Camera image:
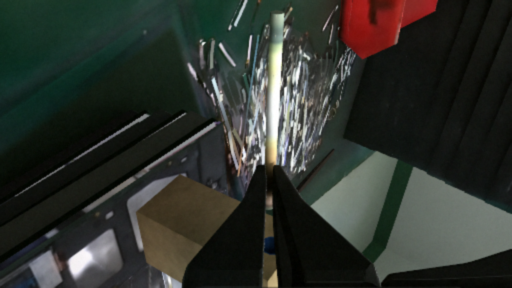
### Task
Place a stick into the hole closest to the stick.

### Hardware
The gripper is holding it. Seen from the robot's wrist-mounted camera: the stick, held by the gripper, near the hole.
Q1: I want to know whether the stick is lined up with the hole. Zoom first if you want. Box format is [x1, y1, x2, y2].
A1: [170, 138, 320, 288]
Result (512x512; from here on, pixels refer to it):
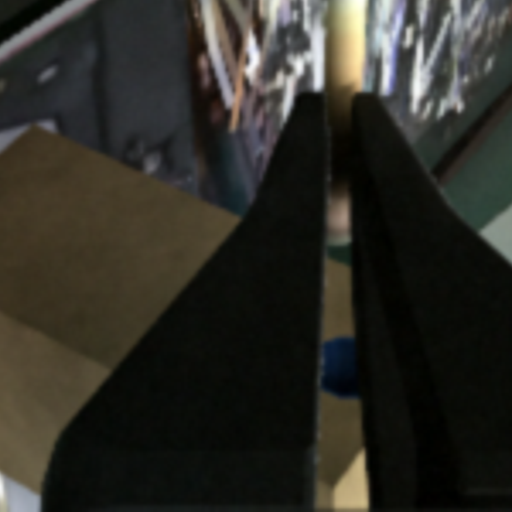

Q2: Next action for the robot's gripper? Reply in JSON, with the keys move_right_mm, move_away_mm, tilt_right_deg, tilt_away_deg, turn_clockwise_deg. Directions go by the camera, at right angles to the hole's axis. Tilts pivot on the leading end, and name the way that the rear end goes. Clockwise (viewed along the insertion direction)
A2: {"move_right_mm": 2.5, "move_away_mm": 0.2, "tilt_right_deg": 0, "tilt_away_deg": -6, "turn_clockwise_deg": 0}

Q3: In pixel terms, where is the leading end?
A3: (335, 233)

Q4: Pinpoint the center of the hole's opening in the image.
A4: (349, 367)

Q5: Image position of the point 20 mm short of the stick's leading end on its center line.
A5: (341, 103)

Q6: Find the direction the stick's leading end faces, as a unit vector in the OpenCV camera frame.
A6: [-0.02, 0.86, 0.52]

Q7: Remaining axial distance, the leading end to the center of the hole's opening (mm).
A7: 25.9 mm

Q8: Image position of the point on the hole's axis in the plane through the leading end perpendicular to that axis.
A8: (355, 233)

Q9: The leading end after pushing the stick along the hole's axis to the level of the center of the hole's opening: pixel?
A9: (330, 367)
